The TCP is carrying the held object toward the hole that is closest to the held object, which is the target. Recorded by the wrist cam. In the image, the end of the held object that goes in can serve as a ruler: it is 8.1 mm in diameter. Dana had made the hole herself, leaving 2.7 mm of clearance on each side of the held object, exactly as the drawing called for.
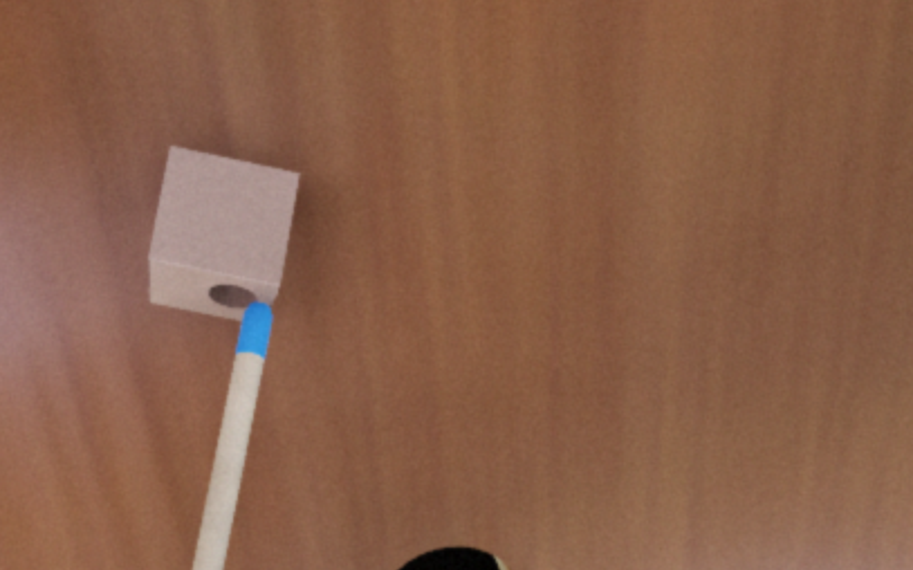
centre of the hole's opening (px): (232, 296)
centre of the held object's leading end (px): (259, 307)
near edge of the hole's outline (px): (234, 285)
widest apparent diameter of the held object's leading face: 26 px
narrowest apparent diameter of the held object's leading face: 12 px
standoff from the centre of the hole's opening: 1.5 mm
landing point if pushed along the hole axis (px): (260, 302)
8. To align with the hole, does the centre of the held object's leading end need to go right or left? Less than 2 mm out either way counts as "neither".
left
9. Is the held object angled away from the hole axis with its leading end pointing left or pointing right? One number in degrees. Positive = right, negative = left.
1.2
